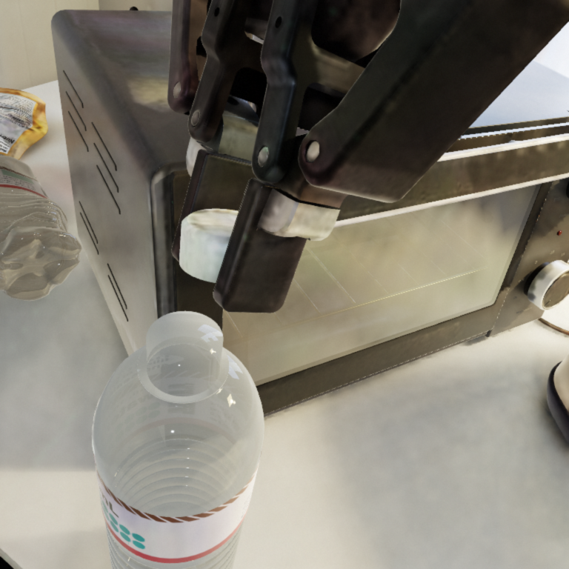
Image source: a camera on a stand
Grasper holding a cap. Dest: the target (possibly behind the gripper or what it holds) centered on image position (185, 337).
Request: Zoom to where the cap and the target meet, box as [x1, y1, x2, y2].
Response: [50, 170, 310, 430]
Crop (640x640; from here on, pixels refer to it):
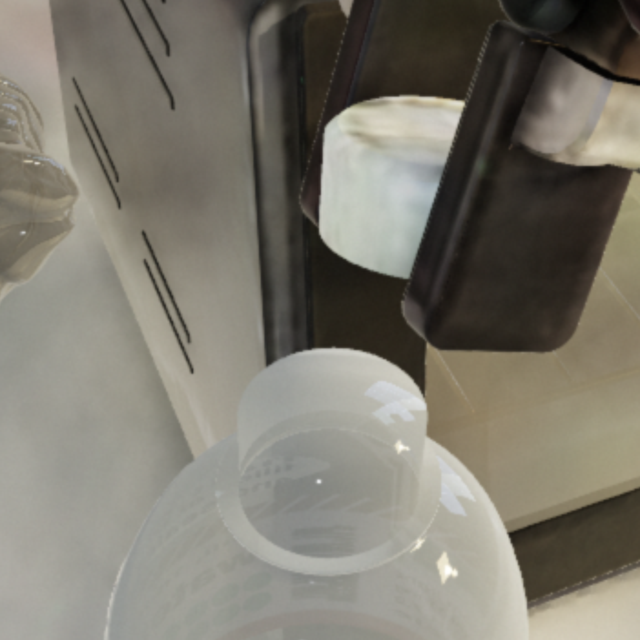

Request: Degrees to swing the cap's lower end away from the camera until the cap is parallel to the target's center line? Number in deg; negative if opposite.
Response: +15

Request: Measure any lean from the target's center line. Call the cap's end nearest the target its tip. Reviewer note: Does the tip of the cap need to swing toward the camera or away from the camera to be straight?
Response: The tip needs to swing 15° away from the camera.

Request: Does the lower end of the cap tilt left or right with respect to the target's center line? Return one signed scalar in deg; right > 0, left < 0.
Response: 0

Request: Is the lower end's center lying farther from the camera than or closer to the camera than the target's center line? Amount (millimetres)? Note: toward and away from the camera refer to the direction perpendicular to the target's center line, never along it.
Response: farther, 12.8 mm

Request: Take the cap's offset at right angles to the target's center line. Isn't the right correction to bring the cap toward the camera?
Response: Yes

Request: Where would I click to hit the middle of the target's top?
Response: (333, 413)

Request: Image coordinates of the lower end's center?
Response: (427, 233)

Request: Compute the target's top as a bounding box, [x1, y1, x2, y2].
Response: [237, 347, 427, 486]

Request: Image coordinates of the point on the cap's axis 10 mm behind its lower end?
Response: (435, 160)

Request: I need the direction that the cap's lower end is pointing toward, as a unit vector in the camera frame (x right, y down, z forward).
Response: [-0.14, 0.89, 0.44]

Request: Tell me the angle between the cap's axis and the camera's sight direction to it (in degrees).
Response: 65°

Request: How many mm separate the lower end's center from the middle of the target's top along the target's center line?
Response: 20.5 mm

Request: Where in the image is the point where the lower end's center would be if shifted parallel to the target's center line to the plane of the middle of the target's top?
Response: (416, 348)
